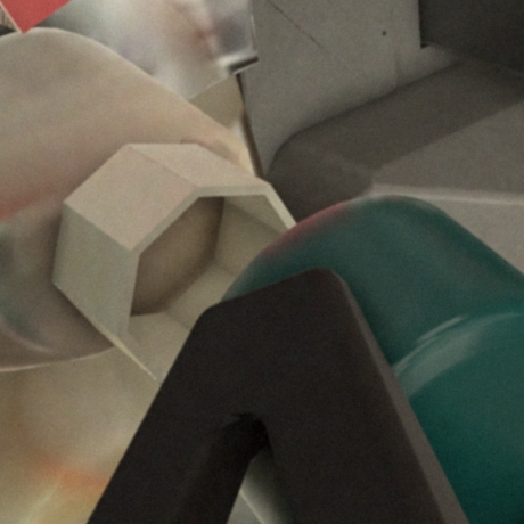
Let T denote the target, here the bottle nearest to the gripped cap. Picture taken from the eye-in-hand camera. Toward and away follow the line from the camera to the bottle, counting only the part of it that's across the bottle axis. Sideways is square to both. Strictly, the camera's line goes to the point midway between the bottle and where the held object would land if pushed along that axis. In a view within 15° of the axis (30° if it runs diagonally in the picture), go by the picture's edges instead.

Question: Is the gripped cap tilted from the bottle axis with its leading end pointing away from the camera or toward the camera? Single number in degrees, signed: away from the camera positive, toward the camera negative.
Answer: 1
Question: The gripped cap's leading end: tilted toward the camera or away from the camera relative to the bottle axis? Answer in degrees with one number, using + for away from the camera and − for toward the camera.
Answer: 1
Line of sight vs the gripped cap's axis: 49°
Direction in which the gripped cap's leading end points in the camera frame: [-0.54, -0.44, 0.72]
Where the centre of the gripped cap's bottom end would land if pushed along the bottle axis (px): [186, 238]
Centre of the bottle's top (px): [216, 284]
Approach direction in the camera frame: [-0.65, -0.32, 0.69]
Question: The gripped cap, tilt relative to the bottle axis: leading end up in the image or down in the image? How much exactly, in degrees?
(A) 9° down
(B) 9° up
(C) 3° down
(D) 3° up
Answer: B
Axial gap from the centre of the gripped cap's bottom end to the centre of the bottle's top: 32 mm
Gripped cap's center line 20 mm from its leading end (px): [453, 457]
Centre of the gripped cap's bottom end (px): [343, 342]
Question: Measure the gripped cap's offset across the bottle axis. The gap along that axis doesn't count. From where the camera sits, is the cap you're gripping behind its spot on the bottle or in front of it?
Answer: In front
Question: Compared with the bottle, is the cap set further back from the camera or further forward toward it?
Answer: Further forward
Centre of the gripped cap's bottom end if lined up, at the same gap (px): [371, 392]
